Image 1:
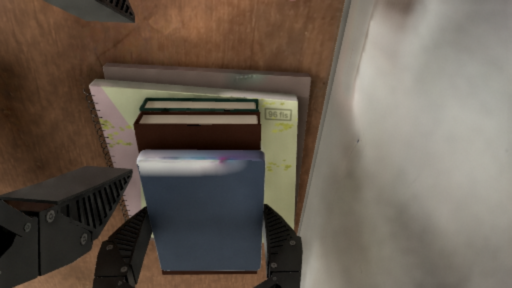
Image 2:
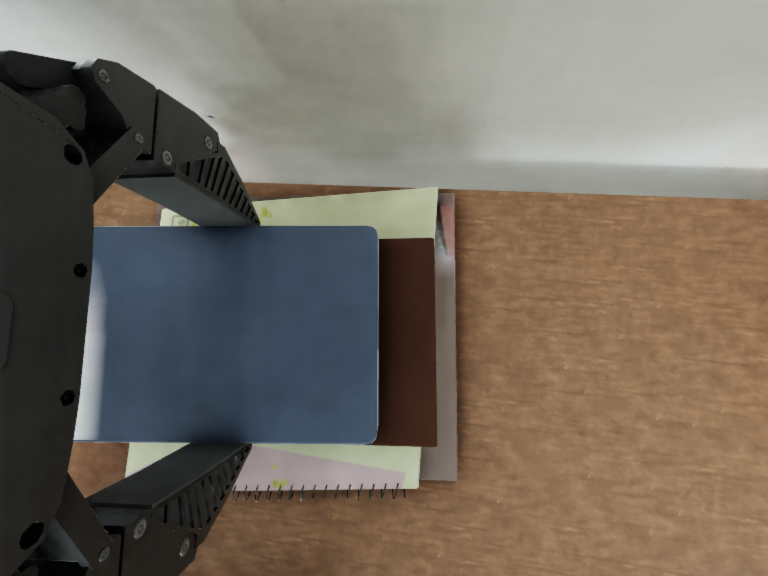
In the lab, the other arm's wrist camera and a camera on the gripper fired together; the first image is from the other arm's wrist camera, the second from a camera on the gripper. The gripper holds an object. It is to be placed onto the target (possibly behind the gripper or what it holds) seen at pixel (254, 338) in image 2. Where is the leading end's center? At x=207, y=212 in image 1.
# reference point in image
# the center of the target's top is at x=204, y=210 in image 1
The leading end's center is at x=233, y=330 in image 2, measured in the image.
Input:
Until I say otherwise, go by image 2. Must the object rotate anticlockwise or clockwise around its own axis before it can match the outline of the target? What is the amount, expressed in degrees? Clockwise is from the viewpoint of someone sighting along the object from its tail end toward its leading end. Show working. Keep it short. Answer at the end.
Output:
Across its leading end, its midline runs from x=229, y=435 to x=237, y=231
Matched to the target, that would run from x=229, y=435 to x=237, y=231
So it's rolled about 0°
Final answer: 0°

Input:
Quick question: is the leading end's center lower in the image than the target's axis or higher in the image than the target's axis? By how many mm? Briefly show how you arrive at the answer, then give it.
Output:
Leading end at x=233, y=330, target at x=254, y=338
Gap along the axis ≈ 9.3 mm
Pushed straight on, it lands at x=242, y=330
Its miss has a component of 9.3 px toward the top of the picture
Scale that way ≈ 1.86 px/mm
Offset = 9.3 / 1.86 = 5.0 mm
Final answer: 5.0 mm higher

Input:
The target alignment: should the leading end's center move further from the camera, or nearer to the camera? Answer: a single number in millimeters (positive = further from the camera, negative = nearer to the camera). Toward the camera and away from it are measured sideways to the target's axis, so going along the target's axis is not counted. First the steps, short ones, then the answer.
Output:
Image 2: leading end at x=233, y=330, target at x=254, y=338
Image 1: leading end at x=207, y=212, target at x=204, y=210
Let g be the gap along the axis, d the offset away from image 2's camera, and s the offset downward in image 2
s ≈ -5.0 mm
In image 2 it looks 9.6 mm out along the axis: 0.42 g + 0.91 d + 0.03 s = 9.6
In image 1 it looks 0.9 mm out along the axis: 0.68 g - 0.71 d + 0.18 s = 0.9
Solving: g = 9.3 mm, d = 6.4 mm
Final answer: -6.4

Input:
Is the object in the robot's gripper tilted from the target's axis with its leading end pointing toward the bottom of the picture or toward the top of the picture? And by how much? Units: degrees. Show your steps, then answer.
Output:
Leading end at x=233, y=330
10 mm back along its center line: x=224, y=331
If it were straight, that would be at x=223, y=331
The difference has a component of 0.2 px toward the bottom of the picture
At about 2.06 px/mm, that's 0.2 / 2.06 = 0.1 mm
Its tail end leans asin(0.1 / 10) = 1° that way, so its leading end points toward the top of the picture
Final answer: 1° up

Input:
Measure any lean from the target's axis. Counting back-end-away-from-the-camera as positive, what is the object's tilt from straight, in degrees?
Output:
-4 degrees

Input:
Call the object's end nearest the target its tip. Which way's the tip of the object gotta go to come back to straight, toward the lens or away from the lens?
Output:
Toward
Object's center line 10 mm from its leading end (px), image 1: x=206, y=220
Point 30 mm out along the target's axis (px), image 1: x=201, y=233
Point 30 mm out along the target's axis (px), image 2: x=224, y=341
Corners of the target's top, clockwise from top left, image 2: x=94, y=243, x=435, y=236, x=438, y=448, x=78, y=438
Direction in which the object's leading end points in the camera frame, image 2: [0.02, 0.09, 1.00]
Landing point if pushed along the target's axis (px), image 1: x=208, y=205
